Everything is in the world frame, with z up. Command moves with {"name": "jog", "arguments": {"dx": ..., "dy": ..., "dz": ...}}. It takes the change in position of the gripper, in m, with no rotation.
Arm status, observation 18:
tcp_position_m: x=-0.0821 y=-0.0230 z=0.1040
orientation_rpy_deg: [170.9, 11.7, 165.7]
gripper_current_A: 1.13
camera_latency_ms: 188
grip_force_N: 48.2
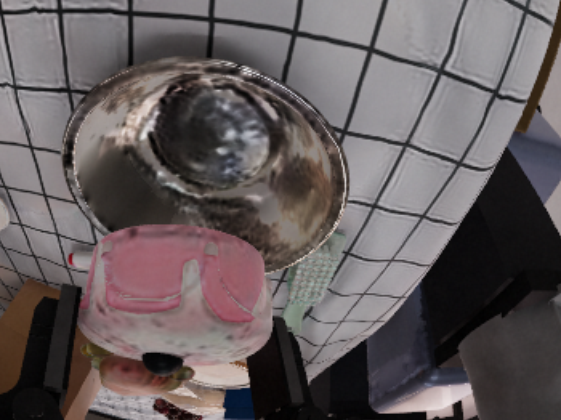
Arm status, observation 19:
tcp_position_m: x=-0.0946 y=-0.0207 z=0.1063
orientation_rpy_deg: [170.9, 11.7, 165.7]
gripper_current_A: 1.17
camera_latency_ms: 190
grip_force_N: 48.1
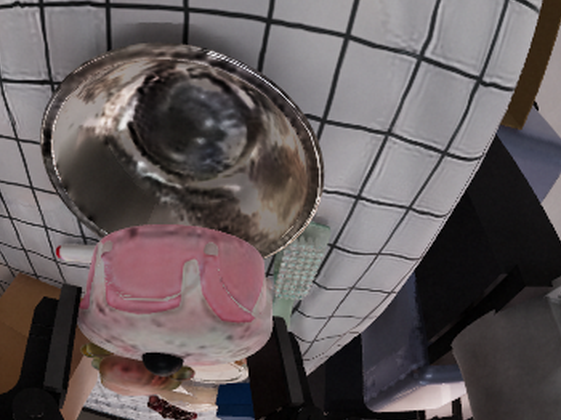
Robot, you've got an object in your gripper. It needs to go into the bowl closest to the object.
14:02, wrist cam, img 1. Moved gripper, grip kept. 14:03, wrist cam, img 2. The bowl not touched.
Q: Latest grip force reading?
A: 48.1 N
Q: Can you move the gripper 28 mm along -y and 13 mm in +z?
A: {"name": "jog", "arguments": {"dx": 0.0000, "dy": -0.0280, "dz": 0.0130}}
